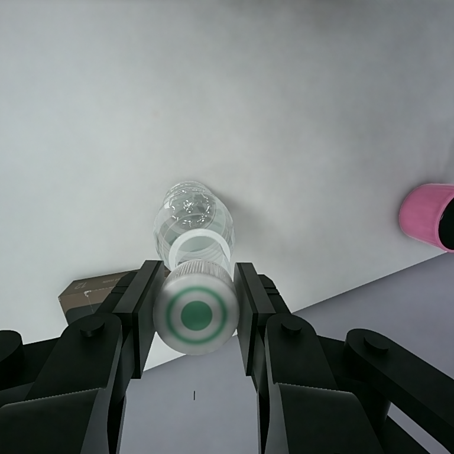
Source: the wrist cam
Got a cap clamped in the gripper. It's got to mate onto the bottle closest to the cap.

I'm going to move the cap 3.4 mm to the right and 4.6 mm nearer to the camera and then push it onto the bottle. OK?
Not yet. Tilt the cap's tail end 6 deg to the right and 10 deg further from the camera, pivoting on its leading end. Then make that move, and push it straight on.
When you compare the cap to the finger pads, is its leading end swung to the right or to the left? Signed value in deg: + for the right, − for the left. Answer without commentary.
1
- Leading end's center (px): (199, 293)
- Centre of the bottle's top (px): (203, 274)
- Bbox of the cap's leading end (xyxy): [163, 258, 234, 326]
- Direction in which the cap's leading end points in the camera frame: [-0.08, -0.11, 0.99]
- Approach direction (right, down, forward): [-0.20, -0.26, 0.94]
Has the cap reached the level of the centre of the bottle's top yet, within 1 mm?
No
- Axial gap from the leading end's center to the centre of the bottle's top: 7.0 mm
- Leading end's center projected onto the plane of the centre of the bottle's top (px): (197, 285)
